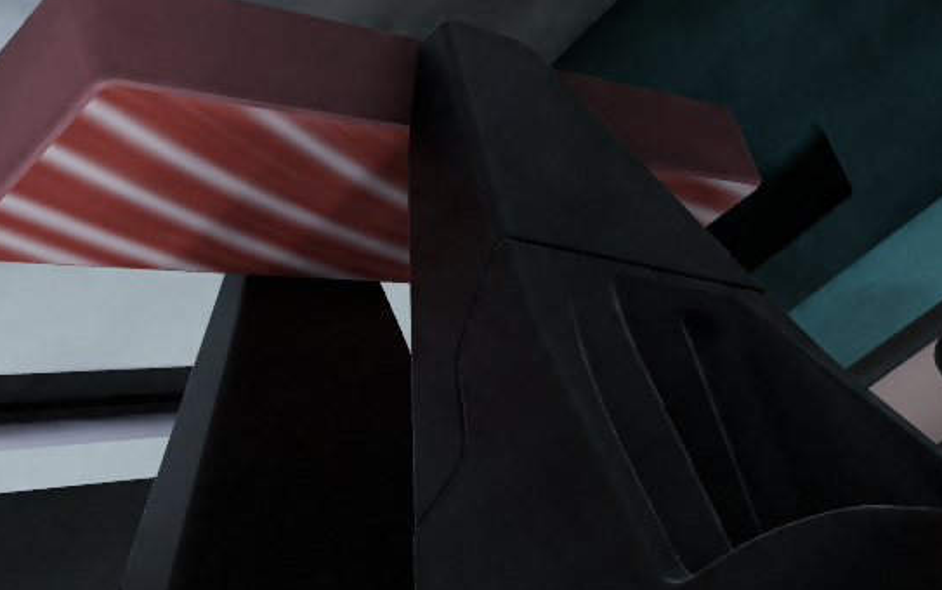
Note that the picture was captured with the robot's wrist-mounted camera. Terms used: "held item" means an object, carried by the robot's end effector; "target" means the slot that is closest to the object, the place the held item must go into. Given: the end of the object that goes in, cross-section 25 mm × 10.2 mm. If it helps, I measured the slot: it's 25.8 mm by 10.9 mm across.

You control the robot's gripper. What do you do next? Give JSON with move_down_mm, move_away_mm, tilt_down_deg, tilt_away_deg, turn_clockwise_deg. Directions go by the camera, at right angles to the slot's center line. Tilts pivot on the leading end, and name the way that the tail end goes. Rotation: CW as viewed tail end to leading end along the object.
{"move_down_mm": 0.0, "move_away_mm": 3.8, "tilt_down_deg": 1, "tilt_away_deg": 1, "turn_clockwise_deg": -2}
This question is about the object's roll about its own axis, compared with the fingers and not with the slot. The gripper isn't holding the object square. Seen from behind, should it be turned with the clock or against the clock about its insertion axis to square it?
It should be turned against the clock.
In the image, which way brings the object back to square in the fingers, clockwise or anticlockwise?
anticlockwise
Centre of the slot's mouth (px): (763, 212)
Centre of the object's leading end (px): (673, 203)
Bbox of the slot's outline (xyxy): [680, 118, 854, 303]
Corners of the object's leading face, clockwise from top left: (586, 222), (734, 105), (768, 183), (615, 297)
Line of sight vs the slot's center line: 39 degrees
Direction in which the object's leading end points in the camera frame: [0.59, 0.08, 0.81]
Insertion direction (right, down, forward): [0.60, 0.07, 0.79]
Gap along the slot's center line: 21 mm
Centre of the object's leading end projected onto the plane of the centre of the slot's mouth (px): (787, 215)
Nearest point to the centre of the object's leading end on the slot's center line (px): (649, 200)
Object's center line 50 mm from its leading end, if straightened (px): (288, 162)
